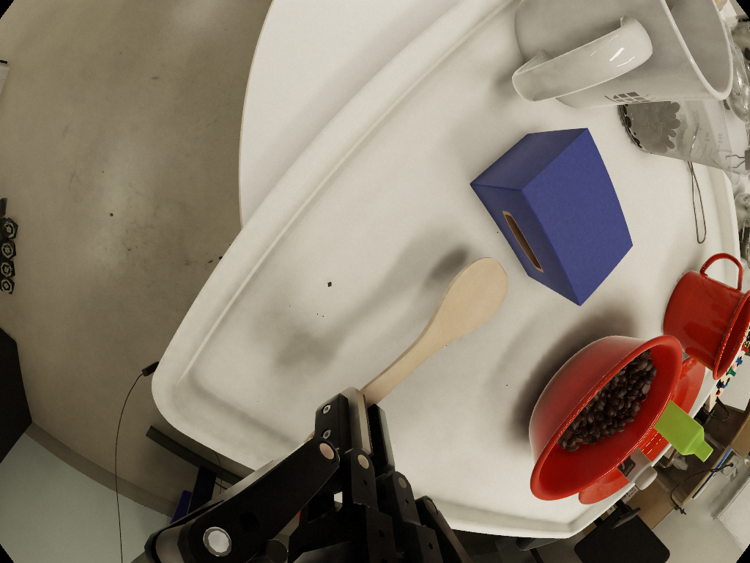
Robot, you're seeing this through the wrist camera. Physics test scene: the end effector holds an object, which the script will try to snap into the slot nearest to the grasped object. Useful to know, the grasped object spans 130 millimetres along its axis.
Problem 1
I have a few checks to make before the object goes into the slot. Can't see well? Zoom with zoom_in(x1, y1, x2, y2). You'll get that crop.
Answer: zoom_in(290, 150, 590, 450)
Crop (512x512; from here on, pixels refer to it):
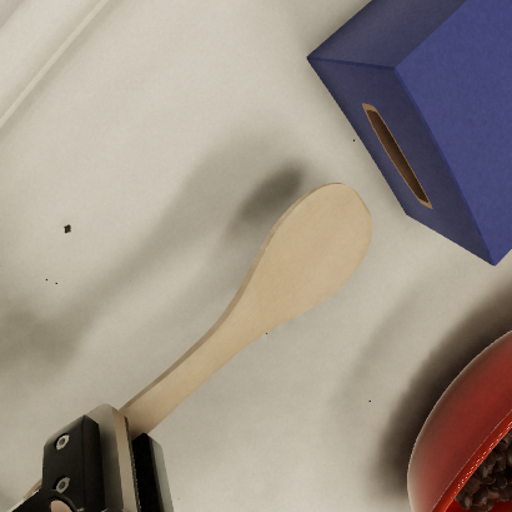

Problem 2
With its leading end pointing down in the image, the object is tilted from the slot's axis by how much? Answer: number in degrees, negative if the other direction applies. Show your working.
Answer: Leading end at (361, 200)
50 mm back along its center line: (235, 329)
If it were straight, that would be at (227, 318)
The difference has a component of 12.8 px down in the image
At about 3.65 px/mm, that's 12.8 / 3.65 = 3.5 mm
Its rear end leans asin(3.5 / 50) = 4° that way, so its leading end points up in the image
Final answer: -4

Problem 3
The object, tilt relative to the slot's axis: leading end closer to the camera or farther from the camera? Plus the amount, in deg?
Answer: Farther, 6°

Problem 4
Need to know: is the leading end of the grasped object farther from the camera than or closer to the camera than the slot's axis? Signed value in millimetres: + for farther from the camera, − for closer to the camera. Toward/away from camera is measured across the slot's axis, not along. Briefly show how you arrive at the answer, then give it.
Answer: Leading end at (361, 200), slot at (396, 156)
Gap along the axis ≈ 17.7 mm
Pushed straight in, it lands at (405, 159)
Its miss has a component of 4.6 px closer to the camera
Scale that way ≈ 1.1 px/mm
Offset = 4.6 / 1.1 = 4.2 mm
Final answer: -4.2

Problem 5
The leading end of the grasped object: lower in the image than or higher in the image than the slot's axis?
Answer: Lower

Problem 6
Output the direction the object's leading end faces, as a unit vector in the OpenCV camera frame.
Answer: [0.72, -0.69, 0.02]
